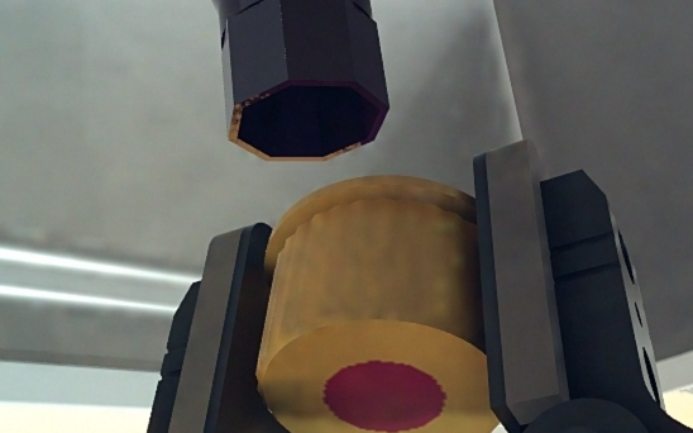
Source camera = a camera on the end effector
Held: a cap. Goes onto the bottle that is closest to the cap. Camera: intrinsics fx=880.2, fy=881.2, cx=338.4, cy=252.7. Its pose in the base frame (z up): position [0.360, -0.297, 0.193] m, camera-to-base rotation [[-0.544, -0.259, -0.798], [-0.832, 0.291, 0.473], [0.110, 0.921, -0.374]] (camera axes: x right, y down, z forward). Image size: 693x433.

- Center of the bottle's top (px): [307, 124]
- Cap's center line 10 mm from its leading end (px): [387, 330]
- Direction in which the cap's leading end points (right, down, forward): [0.08, -0.72, 0.69]
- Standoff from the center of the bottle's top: 31.3 mm
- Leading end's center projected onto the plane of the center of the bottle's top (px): [362, 69]
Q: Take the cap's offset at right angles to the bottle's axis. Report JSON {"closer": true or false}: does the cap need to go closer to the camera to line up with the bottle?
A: {"closer": false}
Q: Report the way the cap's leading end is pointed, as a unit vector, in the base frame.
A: [-0.41, 0.05, -0.91]
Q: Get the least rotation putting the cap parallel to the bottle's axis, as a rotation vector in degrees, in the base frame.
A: [-3, -24, 0]
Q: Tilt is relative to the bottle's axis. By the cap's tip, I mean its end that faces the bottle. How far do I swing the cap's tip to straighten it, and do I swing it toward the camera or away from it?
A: 22.9°, toward the camera
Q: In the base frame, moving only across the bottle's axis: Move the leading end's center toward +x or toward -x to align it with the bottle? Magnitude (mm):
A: 7.0 mm -x
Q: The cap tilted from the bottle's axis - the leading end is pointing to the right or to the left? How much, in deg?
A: 9.2° right
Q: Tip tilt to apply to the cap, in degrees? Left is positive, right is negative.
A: +9.2°
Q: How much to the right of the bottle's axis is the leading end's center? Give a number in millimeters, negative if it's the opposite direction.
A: +9.2
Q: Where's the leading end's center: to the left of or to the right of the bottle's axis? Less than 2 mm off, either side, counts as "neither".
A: Right
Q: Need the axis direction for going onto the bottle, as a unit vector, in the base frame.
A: [0.00, 0.00, -1.00]
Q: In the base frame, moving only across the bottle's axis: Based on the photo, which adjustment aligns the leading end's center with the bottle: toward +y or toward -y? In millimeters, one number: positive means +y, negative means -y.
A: +14.6
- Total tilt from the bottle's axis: 24.6°
